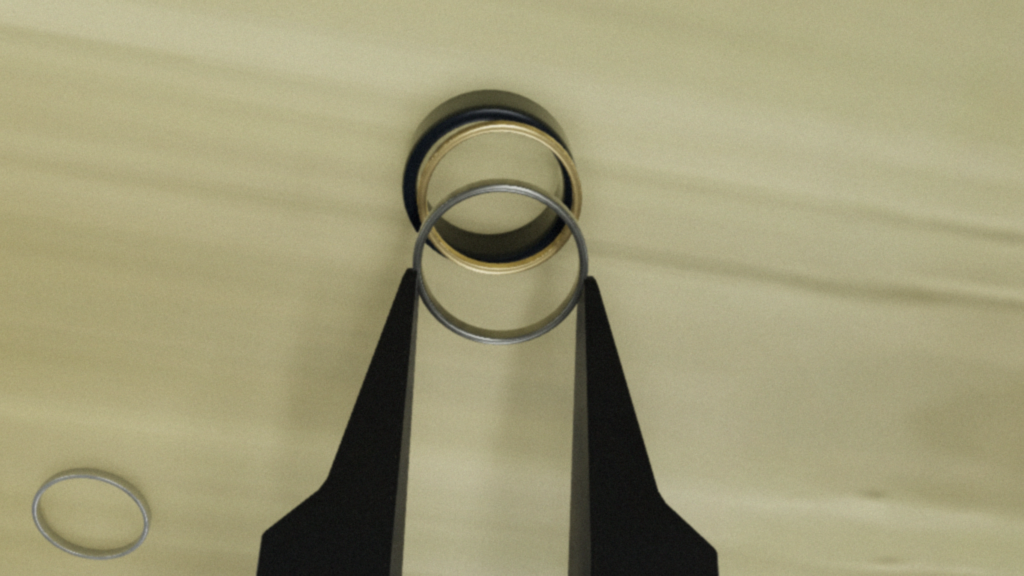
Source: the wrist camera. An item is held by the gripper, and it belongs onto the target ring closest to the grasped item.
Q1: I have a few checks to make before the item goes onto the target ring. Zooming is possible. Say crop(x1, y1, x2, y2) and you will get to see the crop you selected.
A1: crop(390, 30, 760, 400)
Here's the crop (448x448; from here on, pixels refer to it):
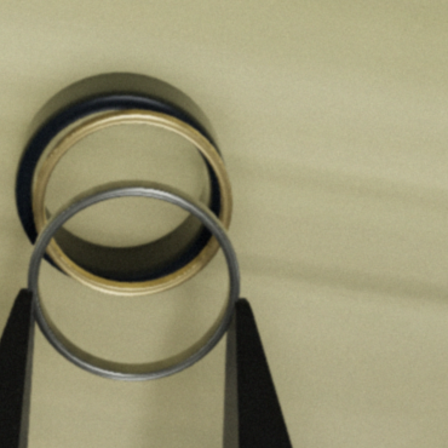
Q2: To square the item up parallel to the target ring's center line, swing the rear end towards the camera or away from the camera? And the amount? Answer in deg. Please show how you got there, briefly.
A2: If it were straight, the item would be seen about 28° from end-on
It's seen about 23° from end-on
Its rear end leans 28 - 23 = 5° towards the camera, so its leading end points away from the camera
Final answer: Away, 5°
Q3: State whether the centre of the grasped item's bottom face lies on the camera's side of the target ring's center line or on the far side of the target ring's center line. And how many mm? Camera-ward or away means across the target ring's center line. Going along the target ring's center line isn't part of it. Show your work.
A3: Leading end at [133, 278], target ring at [133, 209]
Gap along the axis ≈ 10.5 mm
Pushed straight on, it lands at [131, 233]
Its miss has a component of 23.5 px away from the camera
Scale that way ≈ 8.48 px/mm
Offset = 23.5 / 8.48 = 2.8 mm
Final answer: Far side, 2.8 mm
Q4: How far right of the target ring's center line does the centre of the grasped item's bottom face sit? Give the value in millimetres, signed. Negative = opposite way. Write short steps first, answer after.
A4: Leading end at [133, 278], target ring at [133, 209]
Gap along the axis ≈ 10.5 mm
Pushed straight on, it lands at [131, 233]
Its miss has a component of 2.9 px left
Scale that way ≈ 9.32 px/mm
Offset = 2.9 / 9.32 = 0.3 mm
Final answer: -0.3
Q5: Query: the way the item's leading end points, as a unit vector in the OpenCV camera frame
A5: [-0.01, -0.42, 0.91]
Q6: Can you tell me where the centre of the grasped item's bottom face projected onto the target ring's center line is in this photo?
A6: [135, 253]
